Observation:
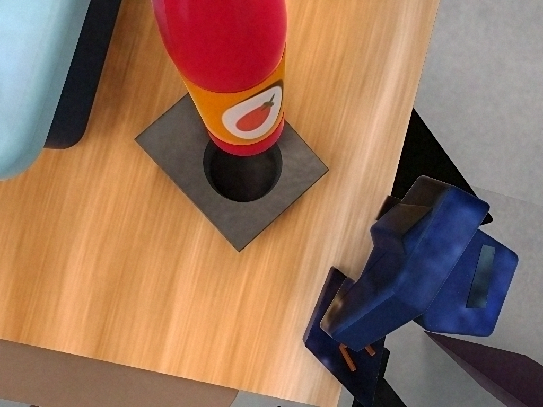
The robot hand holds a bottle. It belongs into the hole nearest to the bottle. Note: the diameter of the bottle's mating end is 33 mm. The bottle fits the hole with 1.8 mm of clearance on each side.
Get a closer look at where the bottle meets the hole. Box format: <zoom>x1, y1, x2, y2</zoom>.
<zoom>100, 0, 380, 280</zoom>
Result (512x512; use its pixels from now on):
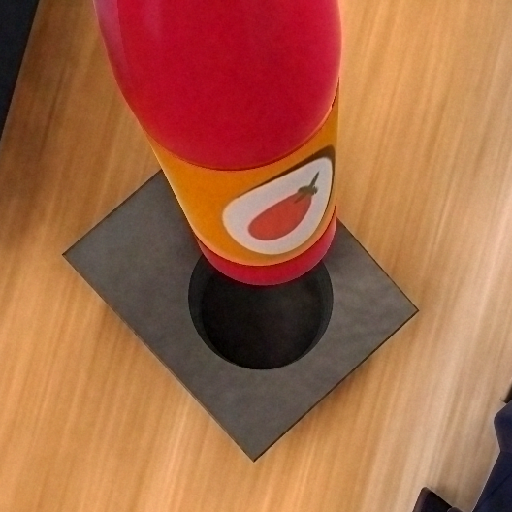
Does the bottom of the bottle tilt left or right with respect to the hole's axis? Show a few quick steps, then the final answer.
Bottom at [266, 221]
50 mm back along its center line: [231, 62]
If it were straight, that would be at [267, 134]
The difference has a component of 36.2 px left
At about 6.78 px/mm, that's 36.2 / 6.78 = 5.3 mm
Its tail end leans asin(5.3 / 50) = 6° that way, so its bottom points right
=> Right
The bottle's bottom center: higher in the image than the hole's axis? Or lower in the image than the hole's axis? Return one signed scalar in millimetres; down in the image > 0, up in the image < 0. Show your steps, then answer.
Bottom at [266, 221], hole at [261, 297]
Gap along the axis ≈ 10.9 mm
Pushed straight in, it lands at [265, 232]
Its miss has a component of 64.7 px up in the image
Scale that way ≈ 3.94 px/mm
Offset = 64.7 / 3.94 = 16.4 mm
=> -16.4
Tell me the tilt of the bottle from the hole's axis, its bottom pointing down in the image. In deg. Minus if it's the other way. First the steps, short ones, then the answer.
Bottom at [266, 221]
50 mm back along its center line: [231, 62]
If it were straight, that would be at [267, 134]
The difference has a component of 76.5 px up in the image
At about 6.75 px/mm, that's 76.5 / 6.75 = 11.3 mm
Its tail end leans asin(11.3 / 50) = 13° that way, so its bottom points down in the image
=> 13
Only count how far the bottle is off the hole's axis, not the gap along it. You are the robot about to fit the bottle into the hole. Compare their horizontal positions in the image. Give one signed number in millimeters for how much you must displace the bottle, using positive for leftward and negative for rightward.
+1.1 mm
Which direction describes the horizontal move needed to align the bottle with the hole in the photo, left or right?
Left
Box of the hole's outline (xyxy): [188, 225, 333, 369]
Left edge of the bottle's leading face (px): [196, 223]
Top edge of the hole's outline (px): [261, 225]
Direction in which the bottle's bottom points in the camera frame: [0.02, 0.22, 0.98]
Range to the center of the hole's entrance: 14.7 cm
